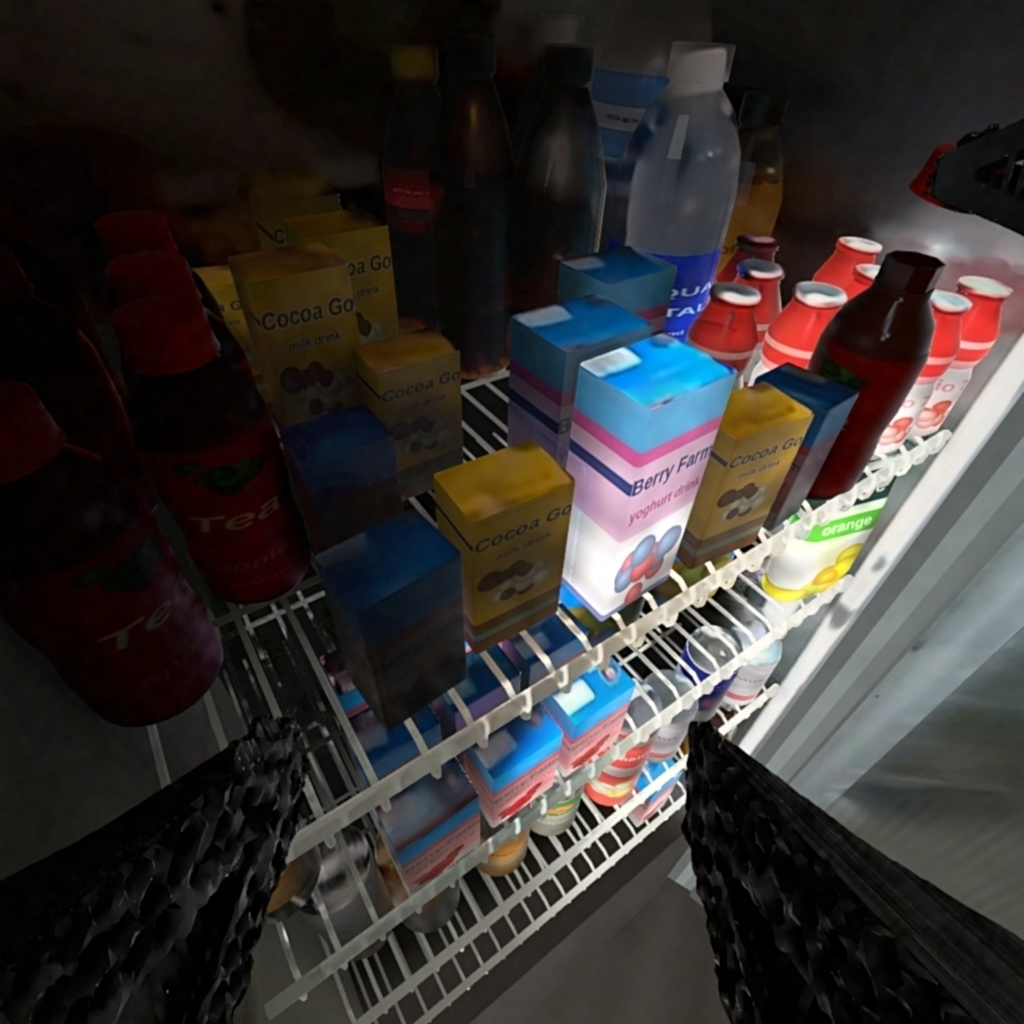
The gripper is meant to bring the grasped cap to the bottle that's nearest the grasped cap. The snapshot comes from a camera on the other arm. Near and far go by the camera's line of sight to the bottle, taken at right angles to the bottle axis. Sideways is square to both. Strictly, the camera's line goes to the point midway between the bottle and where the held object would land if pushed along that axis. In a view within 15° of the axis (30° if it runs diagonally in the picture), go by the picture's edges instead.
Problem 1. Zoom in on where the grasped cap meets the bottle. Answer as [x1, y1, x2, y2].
[810, 140, 990, 320]
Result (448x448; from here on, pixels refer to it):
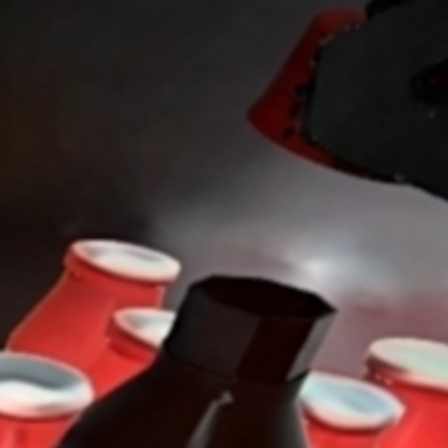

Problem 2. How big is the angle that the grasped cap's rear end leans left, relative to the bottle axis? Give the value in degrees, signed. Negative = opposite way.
-10

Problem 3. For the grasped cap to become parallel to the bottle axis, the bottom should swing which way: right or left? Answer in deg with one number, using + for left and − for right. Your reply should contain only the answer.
-10

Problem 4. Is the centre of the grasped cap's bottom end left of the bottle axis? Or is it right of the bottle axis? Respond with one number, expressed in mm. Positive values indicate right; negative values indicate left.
0

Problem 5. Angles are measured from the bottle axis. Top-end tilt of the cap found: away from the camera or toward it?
The top end is tilted 2° toward the camera.

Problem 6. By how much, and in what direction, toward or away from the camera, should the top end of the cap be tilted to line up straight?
2° away from the camera
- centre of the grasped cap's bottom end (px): (335, 143)
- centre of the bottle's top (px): (261, 296)
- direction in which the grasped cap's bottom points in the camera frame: [-0.15, 0.63, 0.76]
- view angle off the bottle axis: 75°
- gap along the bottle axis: 26 mm
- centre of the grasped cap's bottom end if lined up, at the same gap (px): (338, 141)
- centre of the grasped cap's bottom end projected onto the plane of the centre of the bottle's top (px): (258, 299)
